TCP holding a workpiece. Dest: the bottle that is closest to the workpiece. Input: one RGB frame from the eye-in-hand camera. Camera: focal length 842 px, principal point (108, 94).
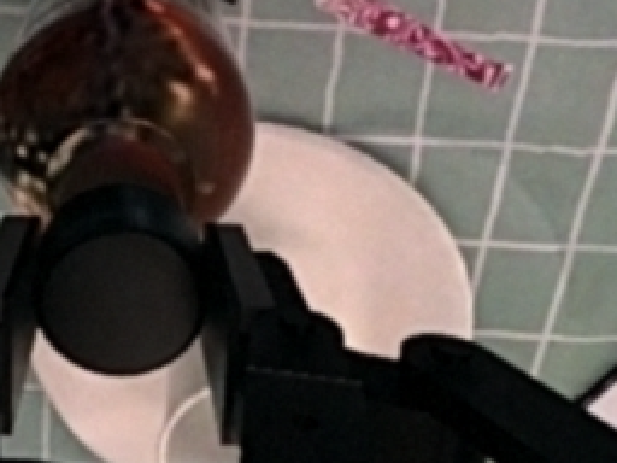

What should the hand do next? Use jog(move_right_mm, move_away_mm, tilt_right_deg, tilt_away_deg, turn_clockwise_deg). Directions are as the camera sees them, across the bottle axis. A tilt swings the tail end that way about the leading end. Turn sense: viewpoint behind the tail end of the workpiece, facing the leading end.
jog(-0.5, -4.9, 0, 4, 0)
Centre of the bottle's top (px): (118, 226)
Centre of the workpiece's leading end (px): (120, 258)
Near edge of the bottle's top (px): (120, 165)
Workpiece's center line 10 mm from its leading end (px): (120, 285)
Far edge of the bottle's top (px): (117, 283)
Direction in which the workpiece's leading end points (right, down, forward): [0.02, -0.30, 0.95]
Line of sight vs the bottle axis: 30°
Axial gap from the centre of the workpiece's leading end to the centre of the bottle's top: 3.4 mm
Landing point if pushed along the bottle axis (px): (120, 248)
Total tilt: 4°
